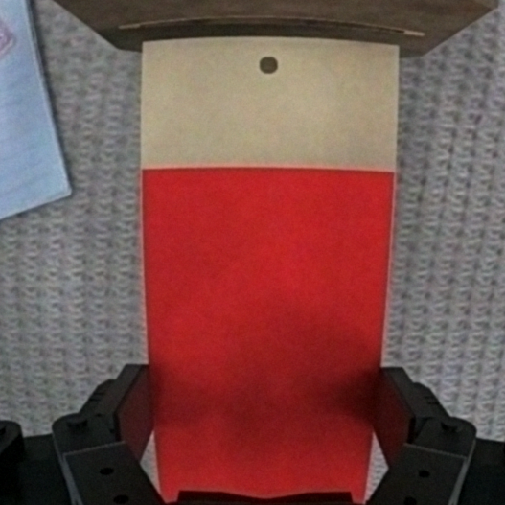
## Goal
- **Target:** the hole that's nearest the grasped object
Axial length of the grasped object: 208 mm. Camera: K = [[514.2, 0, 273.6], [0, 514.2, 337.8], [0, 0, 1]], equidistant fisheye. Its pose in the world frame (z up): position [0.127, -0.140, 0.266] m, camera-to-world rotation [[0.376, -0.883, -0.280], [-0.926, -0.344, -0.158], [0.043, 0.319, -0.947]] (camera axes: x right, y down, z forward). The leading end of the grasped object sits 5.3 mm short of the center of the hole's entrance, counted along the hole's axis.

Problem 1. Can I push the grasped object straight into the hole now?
Yes. It's lined up and straight, so slide it straight in.

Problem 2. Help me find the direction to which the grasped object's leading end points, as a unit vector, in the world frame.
[0.93, 0.35, 0.00]

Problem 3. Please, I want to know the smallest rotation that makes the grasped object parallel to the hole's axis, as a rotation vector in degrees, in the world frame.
[0, 0, 0]

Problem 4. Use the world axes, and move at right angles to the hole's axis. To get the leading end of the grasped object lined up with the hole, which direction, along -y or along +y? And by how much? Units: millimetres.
-y, 0.1 mm

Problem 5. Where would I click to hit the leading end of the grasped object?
[271, 36]

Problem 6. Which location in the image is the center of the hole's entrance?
[271, 20]

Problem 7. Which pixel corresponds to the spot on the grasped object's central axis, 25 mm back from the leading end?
[268, 125]

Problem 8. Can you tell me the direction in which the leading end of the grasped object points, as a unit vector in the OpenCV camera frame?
[0.02, -0.95, -0.32]

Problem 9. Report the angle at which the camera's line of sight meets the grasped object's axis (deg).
75°

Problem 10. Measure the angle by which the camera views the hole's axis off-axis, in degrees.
73°

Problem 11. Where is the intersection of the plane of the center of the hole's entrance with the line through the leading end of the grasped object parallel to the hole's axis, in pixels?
[271, 18]

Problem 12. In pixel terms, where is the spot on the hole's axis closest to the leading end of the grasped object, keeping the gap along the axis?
[271, 38]
